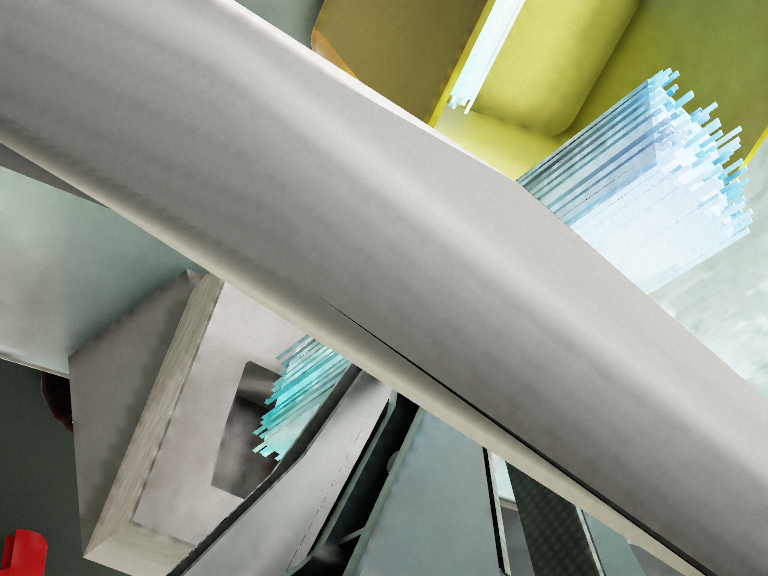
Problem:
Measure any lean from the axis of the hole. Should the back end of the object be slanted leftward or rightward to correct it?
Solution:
It should be slanted leftward.
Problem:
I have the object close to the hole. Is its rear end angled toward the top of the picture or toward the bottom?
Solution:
Top
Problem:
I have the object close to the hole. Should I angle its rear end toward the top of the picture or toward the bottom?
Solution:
Bottom
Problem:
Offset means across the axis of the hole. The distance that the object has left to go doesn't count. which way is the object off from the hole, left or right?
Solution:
right
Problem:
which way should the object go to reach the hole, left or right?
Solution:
left
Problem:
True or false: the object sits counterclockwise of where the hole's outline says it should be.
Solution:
False.
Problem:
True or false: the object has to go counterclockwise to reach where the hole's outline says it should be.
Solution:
True.
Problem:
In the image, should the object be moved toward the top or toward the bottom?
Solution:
Bottom
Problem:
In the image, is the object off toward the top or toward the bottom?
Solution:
Top
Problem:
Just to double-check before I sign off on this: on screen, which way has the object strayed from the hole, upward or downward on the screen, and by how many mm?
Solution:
Upward, 2.4 mm
